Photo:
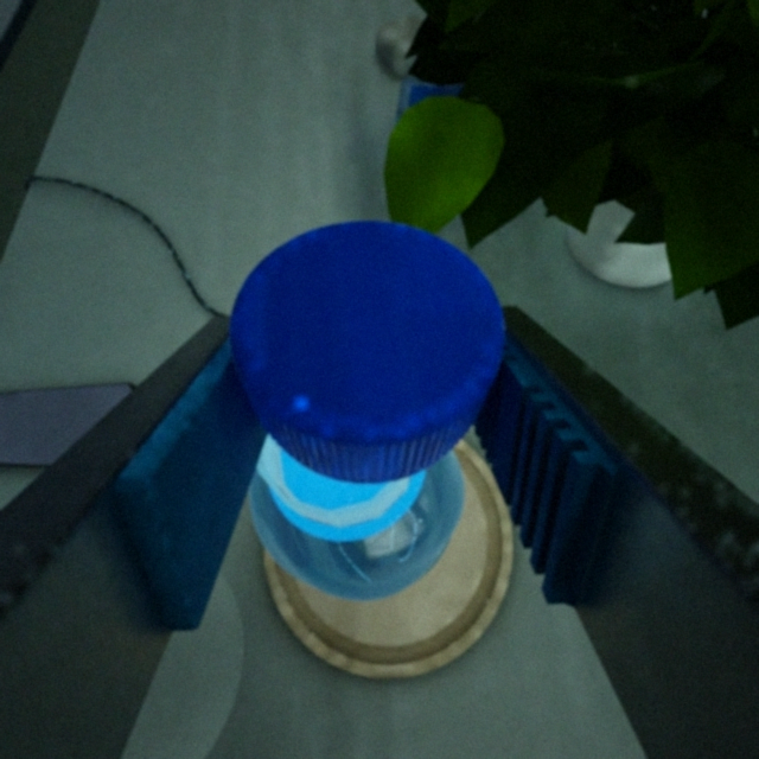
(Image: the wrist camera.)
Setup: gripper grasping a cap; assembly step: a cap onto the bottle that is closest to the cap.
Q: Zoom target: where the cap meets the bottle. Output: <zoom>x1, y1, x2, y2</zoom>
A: <zoom>60, 190, 520, 650</zoom>
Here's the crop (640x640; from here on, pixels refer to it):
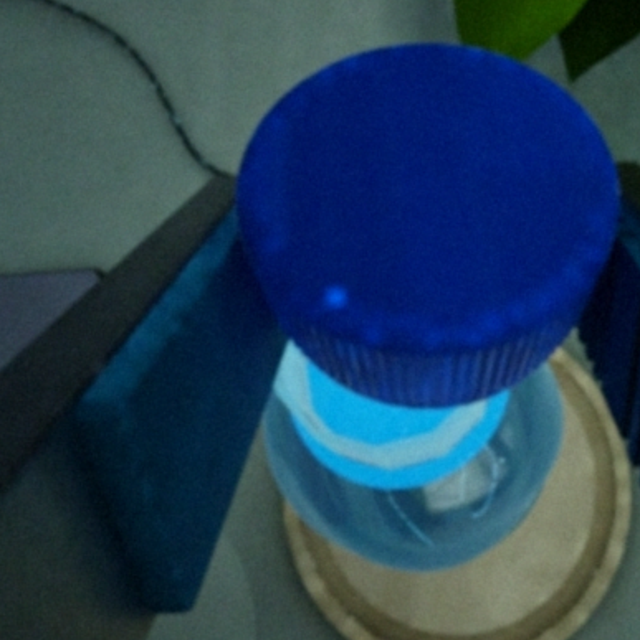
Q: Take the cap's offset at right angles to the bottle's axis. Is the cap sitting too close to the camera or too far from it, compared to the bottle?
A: Too far
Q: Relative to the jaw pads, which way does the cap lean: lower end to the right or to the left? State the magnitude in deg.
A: left, 1°
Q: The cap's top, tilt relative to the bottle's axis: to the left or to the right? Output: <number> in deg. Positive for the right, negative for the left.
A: 5
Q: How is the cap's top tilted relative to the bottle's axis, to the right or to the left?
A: right
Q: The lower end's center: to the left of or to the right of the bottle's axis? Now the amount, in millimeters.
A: right, 9.3 mm
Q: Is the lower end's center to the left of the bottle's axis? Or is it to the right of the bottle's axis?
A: right
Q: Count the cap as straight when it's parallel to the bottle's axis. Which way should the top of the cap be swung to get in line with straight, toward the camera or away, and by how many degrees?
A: Toward the camera, 3°
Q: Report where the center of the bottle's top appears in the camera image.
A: (382, 335)
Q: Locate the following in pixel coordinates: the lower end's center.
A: (428, 263)
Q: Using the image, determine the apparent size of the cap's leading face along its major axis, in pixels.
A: 303 px
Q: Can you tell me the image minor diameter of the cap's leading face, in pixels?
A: 262 px
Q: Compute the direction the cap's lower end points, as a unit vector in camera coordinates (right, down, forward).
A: [-0.02, 0.50, 0.87]
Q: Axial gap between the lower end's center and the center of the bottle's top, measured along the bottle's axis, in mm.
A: 15.4 mm
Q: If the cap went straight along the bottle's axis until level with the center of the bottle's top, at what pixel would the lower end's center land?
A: (435, 304)
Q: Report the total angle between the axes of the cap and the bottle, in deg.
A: 6°
